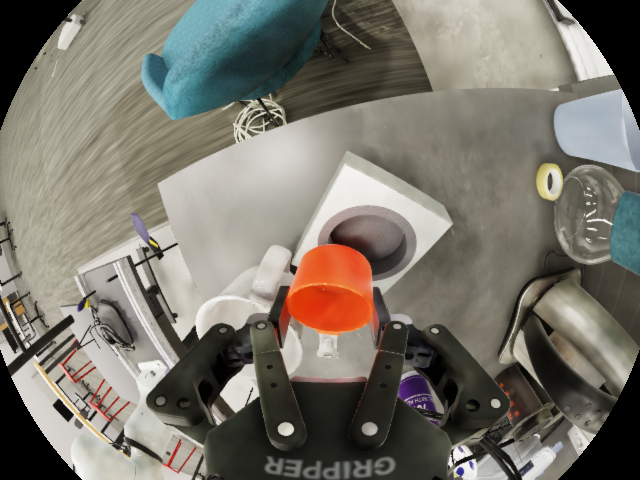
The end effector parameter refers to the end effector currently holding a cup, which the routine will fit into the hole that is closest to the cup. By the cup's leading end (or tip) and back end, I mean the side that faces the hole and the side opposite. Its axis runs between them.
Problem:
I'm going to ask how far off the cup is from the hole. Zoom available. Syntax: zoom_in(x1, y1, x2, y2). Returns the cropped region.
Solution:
zoom_in(190, 110, 450, 370)
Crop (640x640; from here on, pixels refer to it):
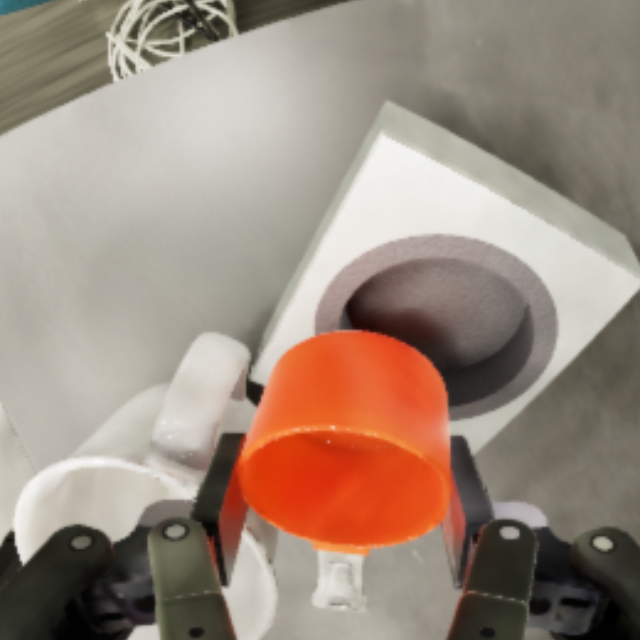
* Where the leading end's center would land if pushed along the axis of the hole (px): (361, 367)
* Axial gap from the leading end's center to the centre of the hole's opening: 10.8 mm
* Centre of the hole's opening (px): (436, 341)
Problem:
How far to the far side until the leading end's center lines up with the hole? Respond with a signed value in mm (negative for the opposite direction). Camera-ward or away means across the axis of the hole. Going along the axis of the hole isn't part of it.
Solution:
-12.4
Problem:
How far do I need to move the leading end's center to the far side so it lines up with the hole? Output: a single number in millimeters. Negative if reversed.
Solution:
-12.4
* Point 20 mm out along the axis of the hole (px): (436, 392)
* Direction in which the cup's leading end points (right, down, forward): [0.15, -0.63, 0.76]
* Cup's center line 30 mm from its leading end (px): (345, 479)
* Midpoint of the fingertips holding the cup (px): (343, 459)
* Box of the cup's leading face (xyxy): [272, 327, 444, 448]
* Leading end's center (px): (357, 393)
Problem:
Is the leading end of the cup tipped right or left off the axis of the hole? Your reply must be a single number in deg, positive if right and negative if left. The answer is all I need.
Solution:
0
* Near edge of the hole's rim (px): (445, 257)
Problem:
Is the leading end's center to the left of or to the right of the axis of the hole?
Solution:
Left
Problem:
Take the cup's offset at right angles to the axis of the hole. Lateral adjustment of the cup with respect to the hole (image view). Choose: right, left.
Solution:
Right
